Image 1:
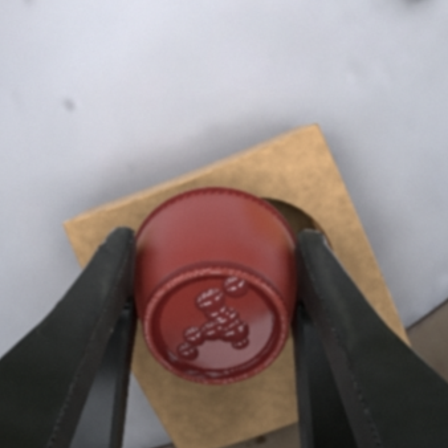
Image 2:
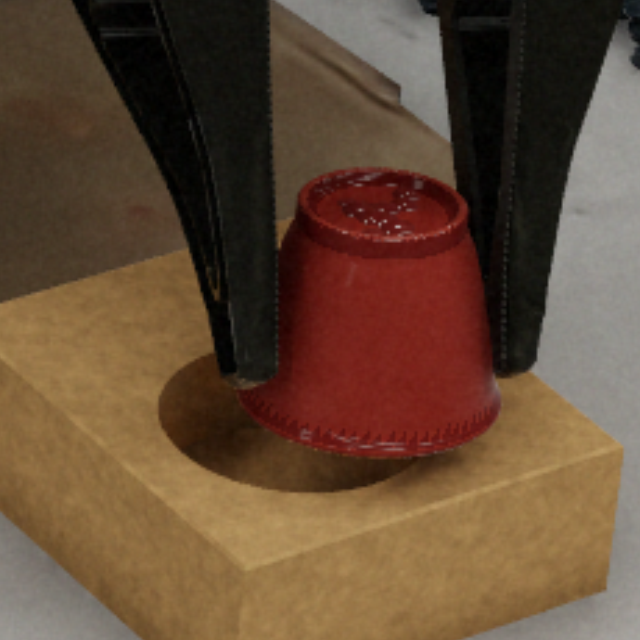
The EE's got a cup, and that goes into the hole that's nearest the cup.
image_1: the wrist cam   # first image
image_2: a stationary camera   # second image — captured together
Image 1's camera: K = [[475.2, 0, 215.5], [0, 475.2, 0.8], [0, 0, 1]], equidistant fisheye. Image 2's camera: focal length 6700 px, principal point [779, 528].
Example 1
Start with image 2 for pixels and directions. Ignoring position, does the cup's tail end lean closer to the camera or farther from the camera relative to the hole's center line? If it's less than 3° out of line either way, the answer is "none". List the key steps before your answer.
If it were straight, the cup would be seen about 57° from end-on
It's seen about 64° from end-on
Its tail end leans 64 - 57 = 7° farther from the camera, so its leading end points closer to the camera
=> Farther
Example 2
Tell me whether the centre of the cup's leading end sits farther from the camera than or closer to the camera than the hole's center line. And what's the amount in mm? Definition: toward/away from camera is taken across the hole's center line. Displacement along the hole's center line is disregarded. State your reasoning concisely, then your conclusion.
Image 2: leading end at [368, 399], hole at [295, 416]
Image 1: leading end at [214, 264], hole at [254, 275]
Let g be the gap along the axis, d the offset away from image 2's camera, and s the offset to the right in image 2
s ≈ 10.5 mm
In image 2 it looks 3.6 mm out along the axis: 0.84 g + 0.54 d = 3.6
In image 1 it looks -5.1 mm out along the axis: 0.3 g + 0.8 d - 0.52 s = -5.1
Solving: g = 5.3 mm, d = -1.5 mm
=> Closer, 1.5 mm
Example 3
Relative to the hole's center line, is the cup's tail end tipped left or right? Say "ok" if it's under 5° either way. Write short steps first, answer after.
Leading end at [368, 399]
30 mm back along its center line: [382, 213]
If it were straight, that would be at [386, 224]
The difference has a component of 5.3 px left
At about 6.96 px/mm, that's 5.3 / 6.96 = 0.8 mm
Its tail end leans asin(0.8 / 30) = 2° that way, so its leading end points right
=> ok
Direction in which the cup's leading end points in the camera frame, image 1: [-0.01, 0.17, 0.99]
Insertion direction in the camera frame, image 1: [-0.01, 0.28, 0.96]
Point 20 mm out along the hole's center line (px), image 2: [306, 301]
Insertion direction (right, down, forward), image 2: [-0.12, 0.83, 0.55]
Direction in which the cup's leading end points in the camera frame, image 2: [-0.09, 0.89, 0.46]
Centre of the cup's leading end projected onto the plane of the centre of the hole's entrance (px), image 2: [365, 430]
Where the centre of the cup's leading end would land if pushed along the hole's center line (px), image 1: [214, 259]
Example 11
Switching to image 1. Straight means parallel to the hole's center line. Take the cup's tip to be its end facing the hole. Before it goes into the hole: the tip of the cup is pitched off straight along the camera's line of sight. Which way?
Toward the lens
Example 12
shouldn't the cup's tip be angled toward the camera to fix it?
no
